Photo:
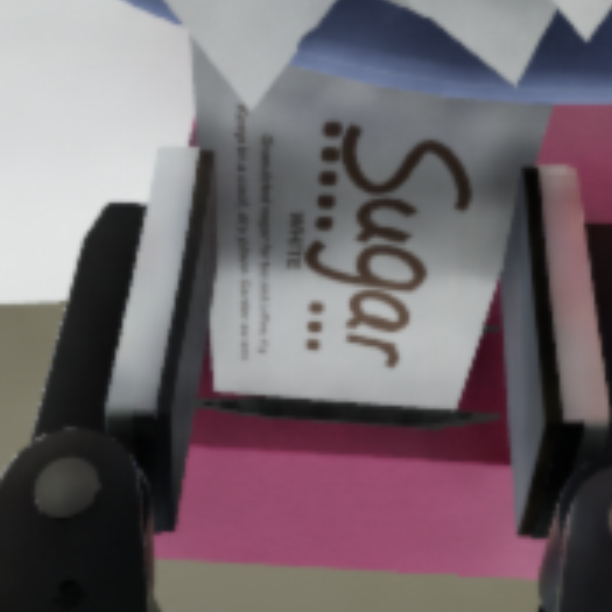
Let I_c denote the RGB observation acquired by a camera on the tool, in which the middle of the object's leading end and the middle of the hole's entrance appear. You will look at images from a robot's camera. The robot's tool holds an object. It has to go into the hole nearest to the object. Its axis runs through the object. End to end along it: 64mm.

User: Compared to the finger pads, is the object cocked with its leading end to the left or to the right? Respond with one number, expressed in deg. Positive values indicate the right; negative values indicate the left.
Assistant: -2

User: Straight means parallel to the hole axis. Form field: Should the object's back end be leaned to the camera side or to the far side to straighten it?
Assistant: The back end should be leaned 8° to the camera side.

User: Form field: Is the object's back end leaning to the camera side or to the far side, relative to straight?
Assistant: The back end leans 8° to the far side.

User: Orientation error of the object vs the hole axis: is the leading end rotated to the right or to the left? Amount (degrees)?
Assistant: left, 1°
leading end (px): (336, 400)
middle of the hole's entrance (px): (339, 411)
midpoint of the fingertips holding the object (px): (370, 194)
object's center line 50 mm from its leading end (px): (372, 128)
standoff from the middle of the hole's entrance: 0.0024 m
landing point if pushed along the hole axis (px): (335, 409)
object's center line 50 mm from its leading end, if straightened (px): (359, 176)
